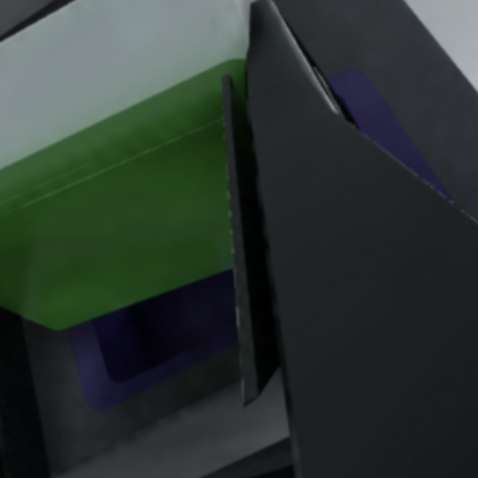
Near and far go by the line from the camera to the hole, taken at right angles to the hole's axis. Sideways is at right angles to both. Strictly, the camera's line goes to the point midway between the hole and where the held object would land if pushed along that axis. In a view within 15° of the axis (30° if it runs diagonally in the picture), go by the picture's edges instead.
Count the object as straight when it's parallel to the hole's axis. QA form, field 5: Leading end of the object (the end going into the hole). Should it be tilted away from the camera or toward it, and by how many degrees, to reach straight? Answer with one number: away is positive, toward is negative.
3.6°

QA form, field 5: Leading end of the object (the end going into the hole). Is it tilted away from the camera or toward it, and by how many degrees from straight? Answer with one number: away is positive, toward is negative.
-3.6°

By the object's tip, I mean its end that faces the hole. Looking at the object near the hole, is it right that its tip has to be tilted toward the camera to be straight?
No

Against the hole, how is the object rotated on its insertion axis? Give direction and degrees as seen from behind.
Clockwise 10.3°

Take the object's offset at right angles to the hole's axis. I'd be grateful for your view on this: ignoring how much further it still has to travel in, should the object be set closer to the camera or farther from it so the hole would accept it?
closer

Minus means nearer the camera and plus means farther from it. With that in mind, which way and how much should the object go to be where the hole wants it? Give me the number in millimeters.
-4.2 mm

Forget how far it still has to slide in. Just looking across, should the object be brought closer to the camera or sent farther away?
closer
